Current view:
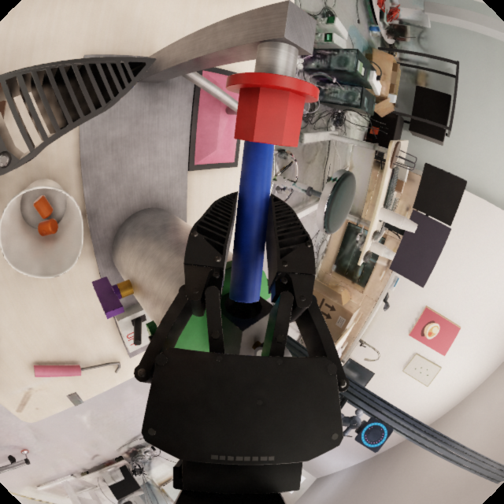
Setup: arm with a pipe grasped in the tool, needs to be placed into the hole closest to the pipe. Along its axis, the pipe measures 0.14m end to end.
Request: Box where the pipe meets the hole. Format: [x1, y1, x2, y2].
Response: [160, 180, 350, 370]
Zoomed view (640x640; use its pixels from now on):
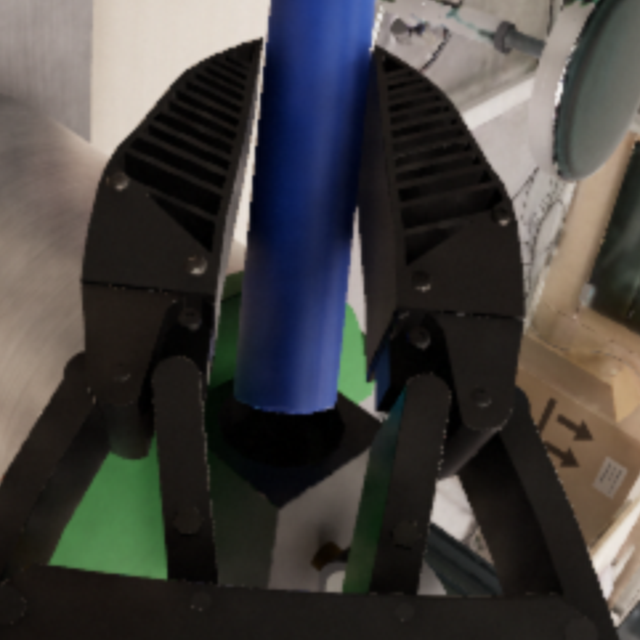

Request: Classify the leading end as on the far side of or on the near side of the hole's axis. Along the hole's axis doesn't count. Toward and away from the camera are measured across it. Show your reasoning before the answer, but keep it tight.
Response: Leading end at (283, 399), hole at (281, 421)
Gap along the axis ≈ 11.0 mm
Pushed straight in, it lands at (278, 434)
Its miss has a component of 13.3 px to the near side
Scale that way ≈ 2.99 px/mm
Offset = 13.3 / 2.99 = 4.4 mm
Answer: near side

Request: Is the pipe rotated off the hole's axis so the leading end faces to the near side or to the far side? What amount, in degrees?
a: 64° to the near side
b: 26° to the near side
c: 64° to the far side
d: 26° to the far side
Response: b

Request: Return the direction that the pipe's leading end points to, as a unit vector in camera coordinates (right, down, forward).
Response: [-0.10, 0.99, 0.07]

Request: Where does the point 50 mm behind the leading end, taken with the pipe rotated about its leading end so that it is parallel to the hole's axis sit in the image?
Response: (312, 197)

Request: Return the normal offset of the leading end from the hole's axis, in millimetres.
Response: 4.5 mm
